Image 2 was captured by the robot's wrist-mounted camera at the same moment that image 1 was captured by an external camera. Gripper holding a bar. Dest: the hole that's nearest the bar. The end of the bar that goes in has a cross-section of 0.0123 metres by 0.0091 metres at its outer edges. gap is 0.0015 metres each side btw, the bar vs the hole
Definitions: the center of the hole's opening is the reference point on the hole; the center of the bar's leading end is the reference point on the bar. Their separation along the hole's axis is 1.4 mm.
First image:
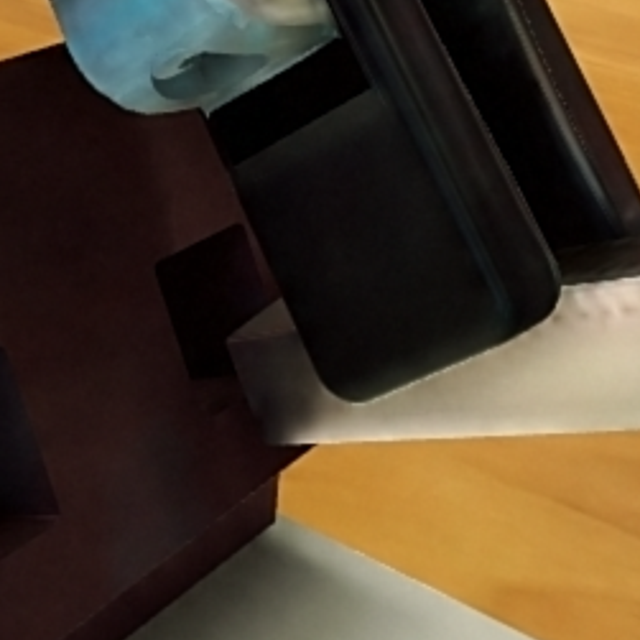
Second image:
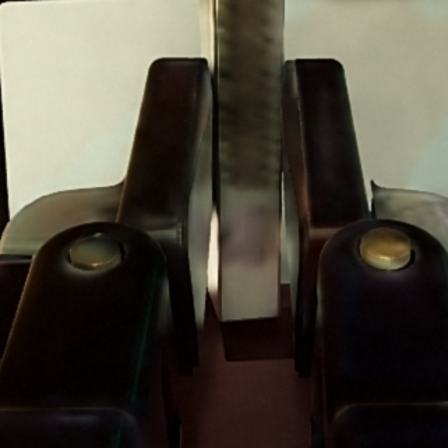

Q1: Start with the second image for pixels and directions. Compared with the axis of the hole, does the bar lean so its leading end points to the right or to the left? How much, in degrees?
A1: 0°
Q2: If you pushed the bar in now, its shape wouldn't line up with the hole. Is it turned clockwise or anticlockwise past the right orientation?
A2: It's turned anticlockwise past it.
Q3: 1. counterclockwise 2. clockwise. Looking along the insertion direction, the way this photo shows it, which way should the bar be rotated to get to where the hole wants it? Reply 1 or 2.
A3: 2
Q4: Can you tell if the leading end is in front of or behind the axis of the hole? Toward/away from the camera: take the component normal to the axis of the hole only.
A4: Behind
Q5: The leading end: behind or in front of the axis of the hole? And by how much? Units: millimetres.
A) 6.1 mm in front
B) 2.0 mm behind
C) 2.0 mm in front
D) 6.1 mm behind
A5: D
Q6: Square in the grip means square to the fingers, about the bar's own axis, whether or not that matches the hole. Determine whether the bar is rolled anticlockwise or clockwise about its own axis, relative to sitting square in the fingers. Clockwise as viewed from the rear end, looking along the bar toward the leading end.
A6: Anticlockwise
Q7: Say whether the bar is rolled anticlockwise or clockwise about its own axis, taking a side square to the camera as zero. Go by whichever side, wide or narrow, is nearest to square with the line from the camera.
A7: Anticlockwise
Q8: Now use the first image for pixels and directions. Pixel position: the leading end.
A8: [271, 369]
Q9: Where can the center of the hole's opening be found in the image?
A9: [224, 318]
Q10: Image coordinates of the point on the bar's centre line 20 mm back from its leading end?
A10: [438, 353]
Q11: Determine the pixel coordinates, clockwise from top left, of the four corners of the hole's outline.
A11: [152, 264], [241, 219], [289, 367], [205, 424]
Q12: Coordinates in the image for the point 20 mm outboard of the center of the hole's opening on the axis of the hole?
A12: [388, 296]
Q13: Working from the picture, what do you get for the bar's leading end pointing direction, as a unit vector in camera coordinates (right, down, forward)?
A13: [-0.81, 0.21, 0.55]
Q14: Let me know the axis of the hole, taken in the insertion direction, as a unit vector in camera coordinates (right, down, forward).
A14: [-0.81, 0.21, 0.55]
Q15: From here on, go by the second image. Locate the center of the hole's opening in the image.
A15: [263, 333]
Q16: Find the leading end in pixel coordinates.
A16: [243, 305]
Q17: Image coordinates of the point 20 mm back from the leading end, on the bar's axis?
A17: [241, 179]
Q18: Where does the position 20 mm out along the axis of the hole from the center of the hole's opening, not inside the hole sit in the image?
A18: [263, 204]
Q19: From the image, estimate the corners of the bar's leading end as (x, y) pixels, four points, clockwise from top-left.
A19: [207, 291], [265, 286], [280, 320], [219, 326]
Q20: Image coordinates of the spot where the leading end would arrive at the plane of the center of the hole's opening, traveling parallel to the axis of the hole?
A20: [243, 313]
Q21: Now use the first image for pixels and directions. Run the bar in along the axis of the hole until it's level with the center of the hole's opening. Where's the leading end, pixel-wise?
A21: [261, 370]
